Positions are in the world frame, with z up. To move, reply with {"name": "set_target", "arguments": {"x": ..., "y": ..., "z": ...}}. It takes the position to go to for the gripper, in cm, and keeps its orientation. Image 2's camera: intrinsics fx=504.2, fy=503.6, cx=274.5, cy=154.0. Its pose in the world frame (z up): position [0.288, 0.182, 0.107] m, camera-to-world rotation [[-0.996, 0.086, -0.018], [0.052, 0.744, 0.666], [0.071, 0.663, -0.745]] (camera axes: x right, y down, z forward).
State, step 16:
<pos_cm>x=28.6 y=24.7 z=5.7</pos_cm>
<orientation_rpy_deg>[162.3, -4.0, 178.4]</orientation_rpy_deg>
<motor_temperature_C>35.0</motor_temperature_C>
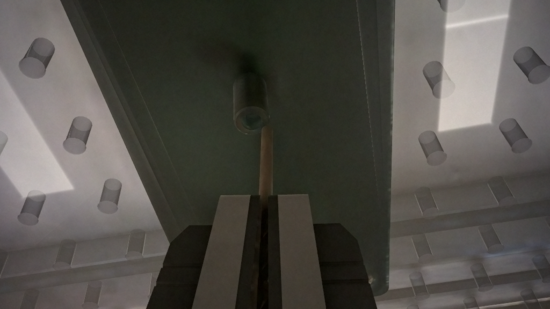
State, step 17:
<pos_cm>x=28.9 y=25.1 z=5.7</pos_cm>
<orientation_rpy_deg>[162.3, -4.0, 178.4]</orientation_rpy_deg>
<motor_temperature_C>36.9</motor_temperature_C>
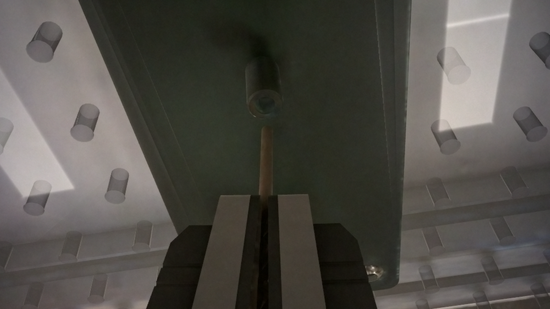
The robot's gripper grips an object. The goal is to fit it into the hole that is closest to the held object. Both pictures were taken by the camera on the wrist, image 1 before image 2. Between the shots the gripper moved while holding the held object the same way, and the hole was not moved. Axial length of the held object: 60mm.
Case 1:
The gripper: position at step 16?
x=28.6 y=24.7 z=5.7
